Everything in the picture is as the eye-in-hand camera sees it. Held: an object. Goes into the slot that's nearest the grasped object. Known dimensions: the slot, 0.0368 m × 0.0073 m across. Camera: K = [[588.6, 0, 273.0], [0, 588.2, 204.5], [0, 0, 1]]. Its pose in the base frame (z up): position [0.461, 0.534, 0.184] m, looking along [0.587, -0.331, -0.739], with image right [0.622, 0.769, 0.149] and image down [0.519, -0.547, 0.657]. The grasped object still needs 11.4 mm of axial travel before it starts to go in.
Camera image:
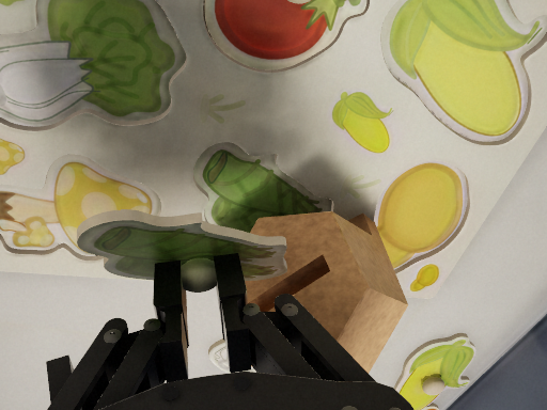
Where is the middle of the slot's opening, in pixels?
[286, 288]

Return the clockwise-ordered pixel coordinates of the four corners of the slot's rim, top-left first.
[245, 304], [322, 253], [330, 271], [251, 321]

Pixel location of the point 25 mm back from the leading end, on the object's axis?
[233, 261]

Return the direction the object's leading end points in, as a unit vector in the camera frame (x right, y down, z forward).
[0.56, 0.23, 0.79]

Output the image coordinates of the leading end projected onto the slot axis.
[268, 282]

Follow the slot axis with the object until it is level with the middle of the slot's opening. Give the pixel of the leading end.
[294, 279]

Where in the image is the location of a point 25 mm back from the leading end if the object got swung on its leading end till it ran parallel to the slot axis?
[234, 256]

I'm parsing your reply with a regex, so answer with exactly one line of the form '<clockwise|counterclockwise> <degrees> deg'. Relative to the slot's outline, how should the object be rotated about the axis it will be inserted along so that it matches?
counterclockwise 15.5 deg

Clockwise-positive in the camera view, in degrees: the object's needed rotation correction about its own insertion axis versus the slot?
-15.5°

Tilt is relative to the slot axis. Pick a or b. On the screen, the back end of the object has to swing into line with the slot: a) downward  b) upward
b

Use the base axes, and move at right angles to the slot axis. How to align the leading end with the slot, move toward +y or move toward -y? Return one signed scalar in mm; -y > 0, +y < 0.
4.5

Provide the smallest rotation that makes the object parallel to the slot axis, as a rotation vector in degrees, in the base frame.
[-1, -3, -2]

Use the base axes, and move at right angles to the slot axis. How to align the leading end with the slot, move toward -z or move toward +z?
+z

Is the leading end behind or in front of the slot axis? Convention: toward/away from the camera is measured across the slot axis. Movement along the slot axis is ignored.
In front

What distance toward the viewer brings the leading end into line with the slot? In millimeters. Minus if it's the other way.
-2.1

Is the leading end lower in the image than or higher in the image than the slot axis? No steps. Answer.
Higher

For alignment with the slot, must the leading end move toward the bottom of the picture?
Yes
